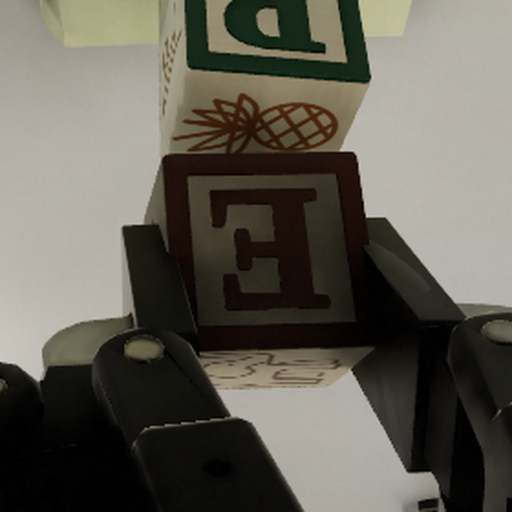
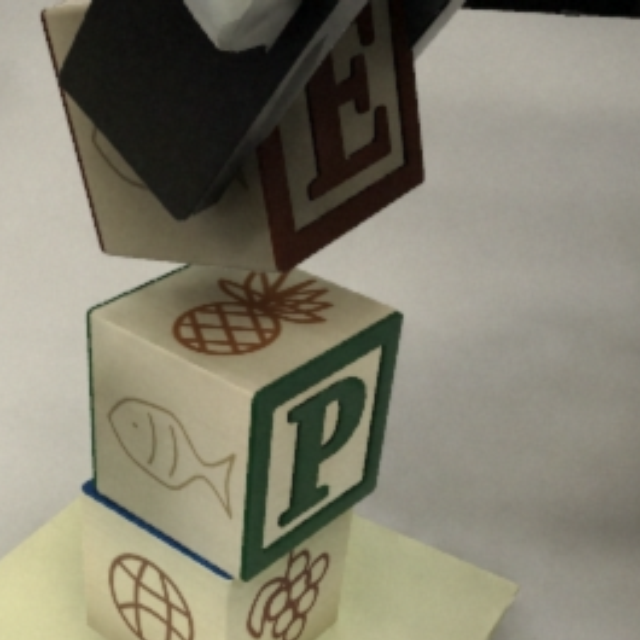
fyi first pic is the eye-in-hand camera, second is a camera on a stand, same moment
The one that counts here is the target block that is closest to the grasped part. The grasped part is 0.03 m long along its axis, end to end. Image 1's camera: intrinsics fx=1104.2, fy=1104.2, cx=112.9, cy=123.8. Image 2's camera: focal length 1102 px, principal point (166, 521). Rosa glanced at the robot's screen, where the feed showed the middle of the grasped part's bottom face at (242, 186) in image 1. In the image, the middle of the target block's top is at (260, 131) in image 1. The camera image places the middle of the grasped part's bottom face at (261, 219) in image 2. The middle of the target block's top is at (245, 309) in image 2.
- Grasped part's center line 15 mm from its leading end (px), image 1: (251, 277)
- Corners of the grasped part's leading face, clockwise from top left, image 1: (161, 152), (357, 150), (311, 215), (142, 219)
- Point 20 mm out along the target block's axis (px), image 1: (269, 233)
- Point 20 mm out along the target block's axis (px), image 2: (254, 158)
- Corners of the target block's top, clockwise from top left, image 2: (83, 309), (236, 240), (406, 310), (257, 397)
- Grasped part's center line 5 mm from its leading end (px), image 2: (254, 180)
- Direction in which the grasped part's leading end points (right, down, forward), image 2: [0.22, 0.82, 0.53]
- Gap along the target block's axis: 10.9 mm
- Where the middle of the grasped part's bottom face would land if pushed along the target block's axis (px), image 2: (256, 297)
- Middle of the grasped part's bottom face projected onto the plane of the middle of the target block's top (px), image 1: (238, 133)

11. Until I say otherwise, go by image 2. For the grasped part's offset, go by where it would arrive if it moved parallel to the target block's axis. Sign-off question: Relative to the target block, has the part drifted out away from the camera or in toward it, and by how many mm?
Out away from the camera, 3.4 mm

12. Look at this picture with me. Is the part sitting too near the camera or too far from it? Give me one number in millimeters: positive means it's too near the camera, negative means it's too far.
-3.4 mm

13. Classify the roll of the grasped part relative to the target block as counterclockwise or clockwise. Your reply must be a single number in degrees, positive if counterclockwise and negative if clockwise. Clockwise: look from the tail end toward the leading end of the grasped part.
2

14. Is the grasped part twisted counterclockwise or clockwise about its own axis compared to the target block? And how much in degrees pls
2° counterclockwise

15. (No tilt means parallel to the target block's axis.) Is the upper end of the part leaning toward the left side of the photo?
Yes

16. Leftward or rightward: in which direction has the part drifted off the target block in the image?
Rightward

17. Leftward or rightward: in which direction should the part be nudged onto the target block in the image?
Leftward

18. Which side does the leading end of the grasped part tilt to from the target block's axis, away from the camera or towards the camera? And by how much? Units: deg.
5° towards

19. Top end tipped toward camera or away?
away

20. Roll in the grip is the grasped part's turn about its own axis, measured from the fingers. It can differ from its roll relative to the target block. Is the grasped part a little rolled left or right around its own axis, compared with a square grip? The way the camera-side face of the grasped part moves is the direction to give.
Left

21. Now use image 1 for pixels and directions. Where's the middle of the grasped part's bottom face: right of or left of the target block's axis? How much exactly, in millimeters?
3.7 mm left

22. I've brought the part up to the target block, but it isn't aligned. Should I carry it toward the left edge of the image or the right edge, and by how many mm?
The right edge, 3.7 mm
